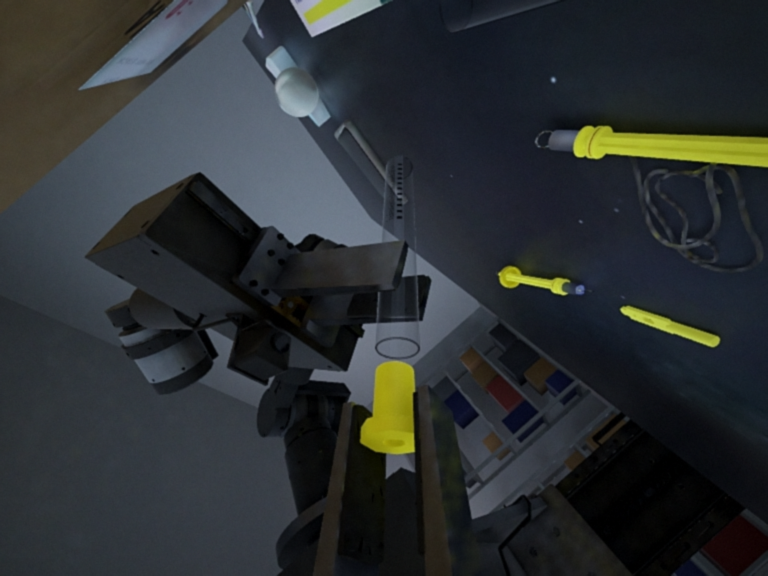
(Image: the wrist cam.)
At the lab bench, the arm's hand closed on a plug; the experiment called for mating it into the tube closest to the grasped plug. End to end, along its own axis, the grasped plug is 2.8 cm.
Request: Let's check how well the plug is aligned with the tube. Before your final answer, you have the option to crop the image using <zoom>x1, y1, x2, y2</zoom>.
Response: <zoom>320, 310, 490, 480</zoom>
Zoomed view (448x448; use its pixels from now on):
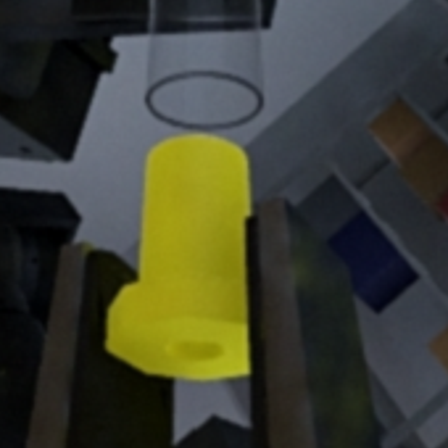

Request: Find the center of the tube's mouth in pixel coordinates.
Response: (204, 104)

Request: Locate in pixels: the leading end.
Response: (197, 160)

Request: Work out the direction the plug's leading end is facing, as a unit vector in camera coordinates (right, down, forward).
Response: [0.03, -0.71, 0.70]

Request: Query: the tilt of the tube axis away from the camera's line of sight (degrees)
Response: 62

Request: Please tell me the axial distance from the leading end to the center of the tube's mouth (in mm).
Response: 7.0

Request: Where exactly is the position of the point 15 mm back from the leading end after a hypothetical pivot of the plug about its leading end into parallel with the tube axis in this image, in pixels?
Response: (195, 257)

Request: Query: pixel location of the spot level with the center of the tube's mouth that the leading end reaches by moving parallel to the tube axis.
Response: (197, 120)

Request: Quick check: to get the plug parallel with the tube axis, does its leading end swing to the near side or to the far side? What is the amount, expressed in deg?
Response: 6° to the near side

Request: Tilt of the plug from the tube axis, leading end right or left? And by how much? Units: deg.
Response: 0°

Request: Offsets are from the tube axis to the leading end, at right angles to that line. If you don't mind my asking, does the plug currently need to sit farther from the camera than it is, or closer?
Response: closer

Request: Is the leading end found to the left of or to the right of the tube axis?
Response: Left

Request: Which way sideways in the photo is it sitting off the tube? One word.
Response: left

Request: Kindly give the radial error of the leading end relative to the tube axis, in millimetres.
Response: 5.7
